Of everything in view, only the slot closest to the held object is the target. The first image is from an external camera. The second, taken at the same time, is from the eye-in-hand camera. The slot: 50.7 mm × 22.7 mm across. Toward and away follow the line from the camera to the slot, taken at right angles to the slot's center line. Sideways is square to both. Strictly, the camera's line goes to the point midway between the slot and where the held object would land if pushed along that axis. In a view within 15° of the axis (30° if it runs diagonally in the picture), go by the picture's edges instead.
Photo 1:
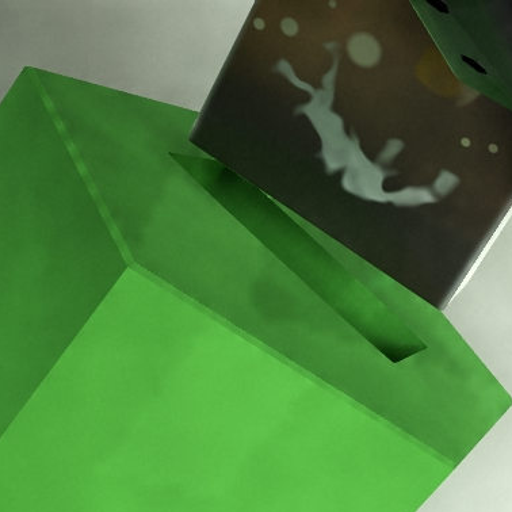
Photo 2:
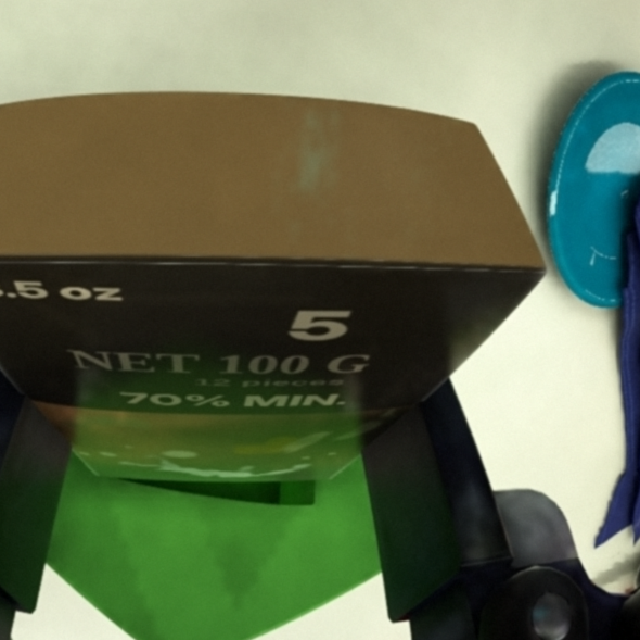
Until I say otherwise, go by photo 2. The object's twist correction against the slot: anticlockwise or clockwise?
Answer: The twist correction is clockwise.
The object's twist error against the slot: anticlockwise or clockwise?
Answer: The twist error is anticlockwise.
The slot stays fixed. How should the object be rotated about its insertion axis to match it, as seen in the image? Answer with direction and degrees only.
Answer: clockwise 7 degrees
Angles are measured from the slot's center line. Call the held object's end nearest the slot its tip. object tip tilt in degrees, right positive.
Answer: 5
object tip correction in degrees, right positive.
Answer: -5
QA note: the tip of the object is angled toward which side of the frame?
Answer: Right
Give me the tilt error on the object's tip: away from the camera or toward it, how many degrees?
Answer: Away from the camera, 8°
